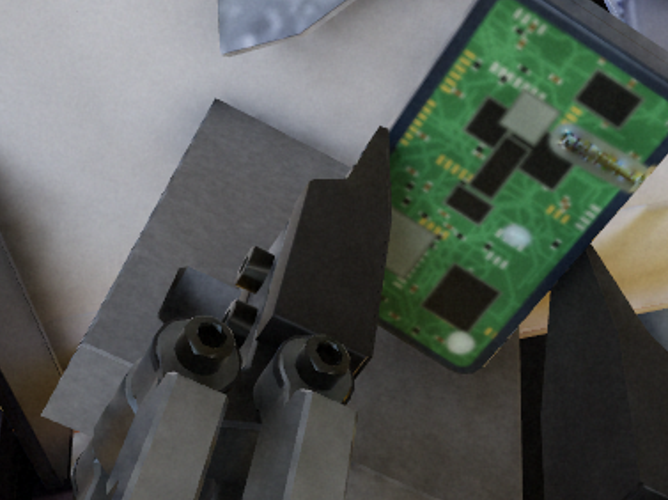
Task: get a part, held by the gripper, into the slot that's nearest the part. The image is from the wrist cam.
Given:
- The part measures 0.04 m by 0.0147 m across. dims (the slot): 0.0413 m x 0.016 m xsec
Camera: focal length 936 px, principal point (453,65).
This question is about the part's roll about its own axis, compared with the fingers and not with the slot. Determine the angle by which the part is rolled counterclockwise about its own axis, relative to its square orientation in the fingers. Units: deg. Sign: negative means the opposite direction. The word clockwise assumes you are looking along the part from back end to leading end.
-10
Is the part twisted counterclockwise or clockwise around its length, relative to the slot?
Clockwise
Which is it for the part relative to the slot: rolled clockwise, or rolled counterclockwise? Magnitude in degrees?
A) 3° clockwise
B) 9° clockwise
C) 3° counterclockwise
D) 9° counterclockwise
B
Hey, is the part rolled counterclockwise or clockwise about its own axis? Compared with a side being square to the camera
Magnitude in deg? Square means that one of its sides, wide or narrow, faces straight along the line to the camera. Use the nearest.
10° counterclockwise
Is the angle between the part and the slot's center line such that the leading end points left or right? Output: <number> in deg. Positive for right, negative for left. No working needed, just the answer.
0
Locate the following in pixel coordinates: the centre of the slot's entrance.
(264,334)
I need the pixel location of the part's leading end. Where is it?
(390,306)
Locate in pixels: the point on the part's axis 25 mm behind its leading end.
(456,219)
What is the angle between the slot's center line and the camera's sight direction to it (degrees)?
46
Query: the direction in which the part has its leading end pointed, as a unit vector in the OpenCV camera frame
[-0.52, 0.75, 0.42]
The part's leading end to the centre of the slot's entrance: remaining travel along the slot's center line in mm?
20 mm
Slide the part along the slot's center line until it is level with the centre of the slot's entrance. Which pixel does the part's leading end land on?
(342,368)
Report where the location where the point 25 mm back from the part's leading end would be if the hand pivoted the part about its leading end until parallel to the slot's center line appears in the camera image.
(456,220)
